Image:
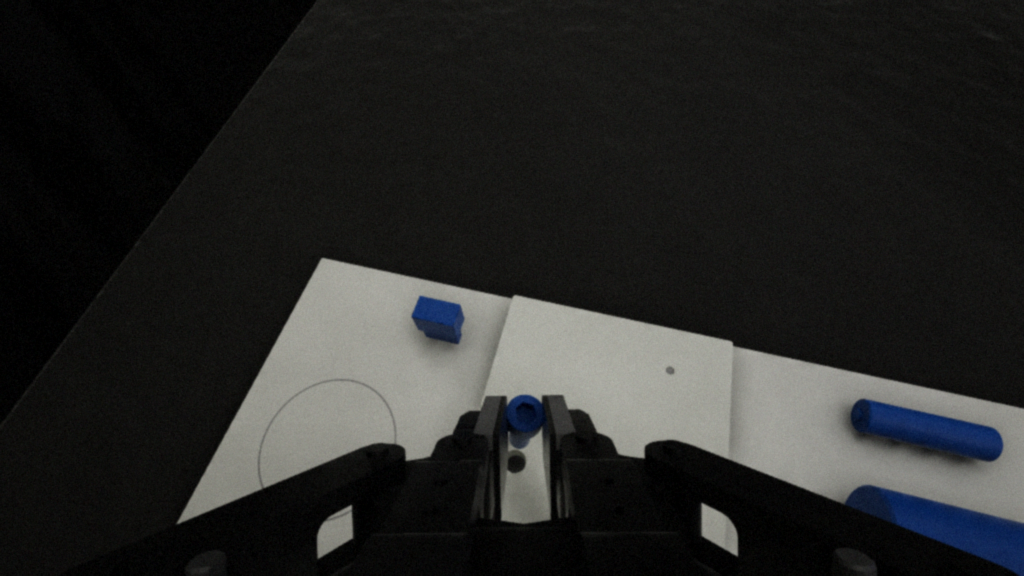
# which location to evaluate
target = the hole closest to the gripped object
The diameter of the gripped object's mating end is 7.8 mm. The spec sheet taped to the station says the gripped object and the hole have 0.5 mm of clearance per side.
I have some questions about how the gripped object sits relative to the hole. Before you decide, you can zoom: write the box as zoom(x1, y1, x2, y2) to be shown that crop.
zoom(480, 400, 580, 500)
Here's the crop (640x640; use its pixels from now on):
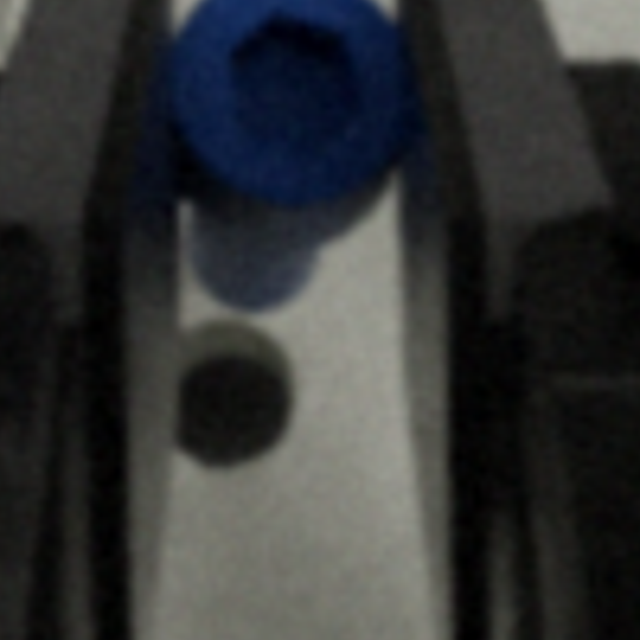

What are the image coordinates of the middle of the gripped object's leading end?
(251, 245)

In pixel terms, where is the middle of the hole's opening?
(223, 391)

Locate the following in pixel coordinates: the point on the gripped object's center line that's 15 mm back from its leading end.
(273, 158)

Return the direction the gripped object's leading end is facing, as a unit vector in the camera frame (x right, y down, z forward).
[-0.06, 0.57, 0.82]

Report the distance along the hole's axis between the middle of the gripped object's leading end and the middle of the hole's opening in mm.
Hard to tell from nearly end-on: probably 21 to 43 mm. A look from the side would settle it.

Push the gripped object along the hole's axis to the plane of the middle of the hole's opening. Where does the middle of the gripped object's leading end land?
(263, 332)

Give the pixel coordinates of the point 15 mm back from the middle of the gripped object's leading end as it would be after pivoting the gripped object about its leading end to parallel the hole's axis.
(243, 185)

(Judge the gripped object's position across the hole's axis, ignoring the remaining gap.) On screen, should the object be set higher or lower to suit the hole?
lower

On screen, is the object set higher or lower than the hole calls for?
higher

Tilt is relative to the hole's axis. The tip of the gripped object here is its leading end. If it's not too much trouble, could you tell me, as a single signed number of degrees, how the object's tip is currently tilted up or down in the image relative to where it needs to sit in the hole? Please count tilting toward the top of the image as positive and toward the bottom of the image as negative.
-5°

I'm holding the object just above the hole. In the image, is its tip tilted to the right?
No

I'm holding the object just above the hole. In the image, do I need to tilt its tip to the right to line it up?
Yes
